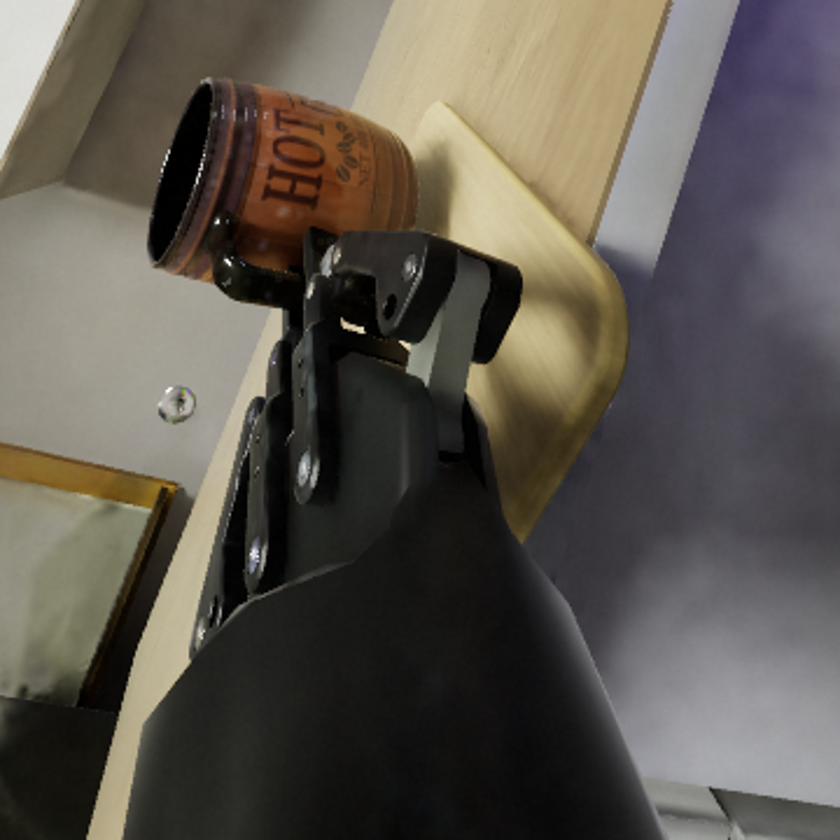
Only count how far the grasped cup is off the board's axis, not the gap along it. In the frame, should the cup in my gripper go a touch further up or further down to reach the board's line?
down
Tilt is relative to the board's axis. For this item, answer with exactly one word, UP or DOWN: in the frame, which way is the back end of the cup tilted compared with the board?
DOWN
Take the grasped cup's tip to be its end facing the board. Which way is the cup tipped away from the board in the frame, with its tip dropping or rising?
rising
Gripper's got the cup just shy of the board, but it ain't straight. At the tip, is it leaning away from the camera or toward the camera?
Away
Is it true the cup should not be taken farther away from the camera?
Yes
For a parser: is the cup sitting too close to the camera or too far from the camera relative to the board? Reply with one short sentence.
It is too far from the camera.
